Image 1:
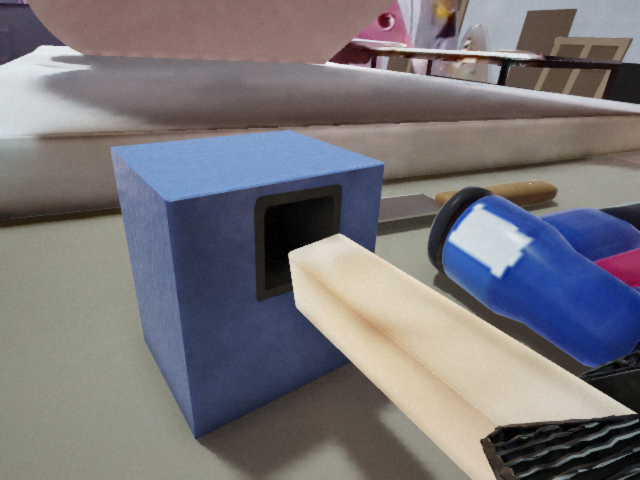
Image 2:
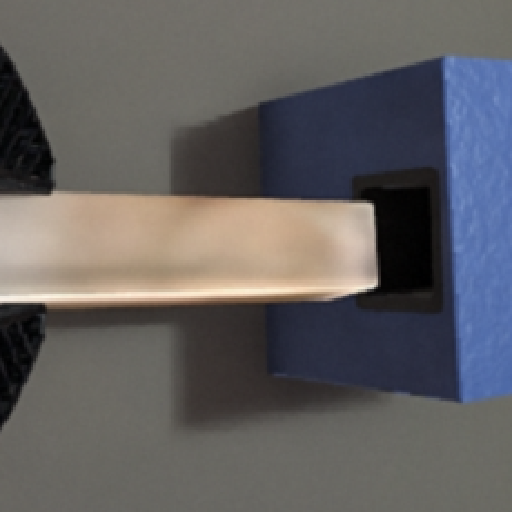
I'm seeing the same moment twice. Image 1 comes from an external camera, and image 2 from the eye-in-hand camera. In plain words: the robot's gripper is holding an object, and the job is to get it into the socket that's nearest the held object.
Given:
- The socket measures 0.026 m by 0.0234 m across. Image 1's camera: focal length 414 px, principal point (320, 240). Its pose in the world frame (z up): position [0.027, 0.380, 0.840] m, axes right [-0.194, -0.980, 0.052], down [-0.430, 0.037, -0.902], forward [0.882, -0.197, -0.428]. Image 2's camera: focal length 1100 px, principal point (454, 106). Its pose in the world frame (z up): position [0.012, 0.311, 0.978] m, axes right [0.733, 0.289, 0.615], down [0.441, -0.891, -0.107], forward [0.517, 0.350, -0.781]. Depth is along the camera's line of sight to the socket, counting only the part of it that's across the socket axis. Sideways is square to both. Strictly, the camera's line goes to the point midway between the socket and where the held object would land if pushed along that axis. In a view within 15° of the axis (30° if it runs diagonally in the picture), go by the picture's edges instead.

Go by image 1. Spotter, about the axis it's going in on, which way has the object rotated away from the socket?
Counterclockwise

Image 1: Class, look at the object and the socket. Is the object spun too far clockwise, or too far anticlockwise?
anticlockwise

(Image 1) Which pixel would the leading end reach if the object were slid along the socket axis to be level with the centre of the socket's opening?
(304, 260)

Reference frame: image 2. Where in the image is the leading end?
(353, 251)

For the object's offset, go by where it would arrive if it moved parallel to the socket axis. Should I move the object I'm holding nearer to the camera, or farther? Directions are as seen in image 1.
I should move it nearer.

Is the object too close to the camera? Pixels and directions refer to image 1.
No.

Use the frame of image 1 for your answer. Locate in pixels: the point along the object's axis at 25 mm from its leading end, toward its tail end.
(372, 314)

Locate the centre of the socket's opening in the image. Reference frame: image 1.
(300, 242)

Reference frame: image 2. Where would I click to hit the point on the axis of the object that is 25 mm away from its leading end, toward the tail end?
(245, 251)

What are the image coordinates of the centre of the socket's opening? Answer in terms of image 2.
(395, 241)

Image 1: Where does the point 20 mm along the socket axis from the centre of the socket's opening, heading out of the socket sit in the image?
(343, 271)

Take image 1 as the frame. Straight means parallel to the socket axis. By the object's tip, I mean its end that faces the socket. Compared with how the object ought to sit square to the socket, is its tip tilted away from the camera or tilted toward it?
Away from the camera

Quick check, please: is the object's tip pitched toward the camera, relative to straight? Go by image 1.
No

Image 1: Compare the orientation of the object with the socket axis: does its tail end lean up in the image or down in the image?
down

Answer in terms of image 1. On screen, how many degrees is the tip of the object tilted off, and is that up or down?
2°, up

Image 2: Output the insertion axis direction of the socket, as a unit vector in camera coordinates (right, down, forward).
[0.79, 0.03, 0.62]

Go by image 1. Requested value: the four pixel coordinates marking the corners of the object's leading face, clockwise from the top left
(286, 251), (339, 229), (343, 284), (294, 308)

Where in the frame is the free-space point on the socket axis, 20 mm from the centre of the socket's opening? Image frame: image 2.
(312, 245)

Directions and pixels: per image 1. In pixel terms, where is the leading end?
(317, 269)

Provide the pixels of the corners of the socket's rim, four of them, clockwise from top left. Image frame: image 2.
(358, 188), (429, 180), (435, 298), (363, 296)

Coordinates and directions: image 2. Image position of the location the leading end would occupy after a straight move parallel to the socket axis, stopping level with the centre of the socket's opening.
(378, 250)
